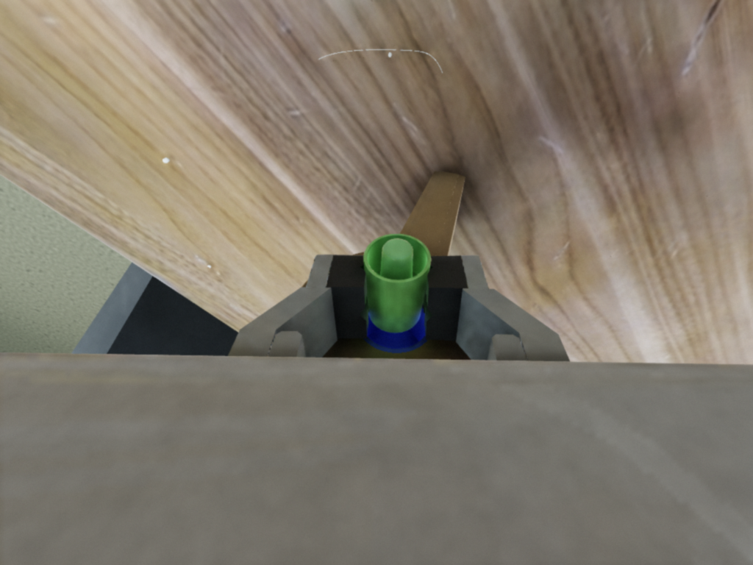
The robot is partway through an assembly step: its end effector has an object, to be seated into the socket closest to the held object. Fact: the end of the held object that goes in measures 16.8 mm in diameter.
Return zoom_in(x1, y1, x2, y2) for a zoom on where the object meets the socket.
zoom_in(310, 220, 490, 400)
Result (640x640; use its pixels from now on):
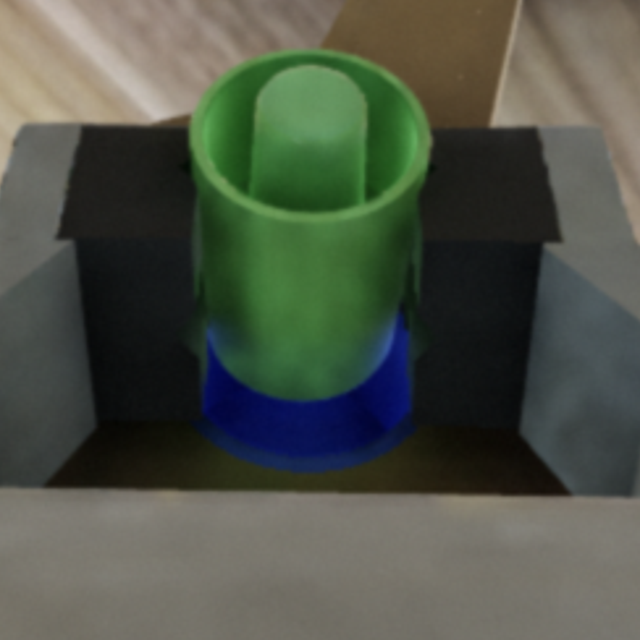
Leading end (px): (300, 323)
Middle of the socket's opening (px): (301, 357)
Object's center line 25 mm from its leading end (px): (310, 120)
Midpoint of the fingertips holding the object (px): (308, 184)
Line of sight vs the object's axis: 35.6°
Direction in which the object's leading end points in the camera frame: [0.00, 0.64, 0.77]
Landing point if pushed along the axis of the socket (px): (299, 334)

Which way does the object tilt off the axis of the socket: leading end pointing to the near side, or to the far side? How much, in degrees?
Far side, 4.6°

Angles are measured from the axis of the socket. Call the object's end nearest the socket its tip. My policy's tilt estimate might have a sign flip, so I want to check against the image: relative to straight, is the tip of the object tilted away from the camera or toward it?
The tip is tilted away from the camera.

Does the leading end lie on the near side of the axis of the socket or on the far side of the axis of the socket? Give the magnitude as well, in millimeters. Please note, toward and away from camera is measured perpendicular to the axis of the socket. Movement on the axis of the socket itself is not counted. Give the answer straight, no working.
Far side, 2.5 mm

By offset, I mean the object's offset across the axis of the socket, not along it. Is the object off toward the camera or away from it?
away

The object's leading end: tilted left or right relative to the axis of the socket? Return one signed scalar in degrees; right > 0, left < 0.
1.1
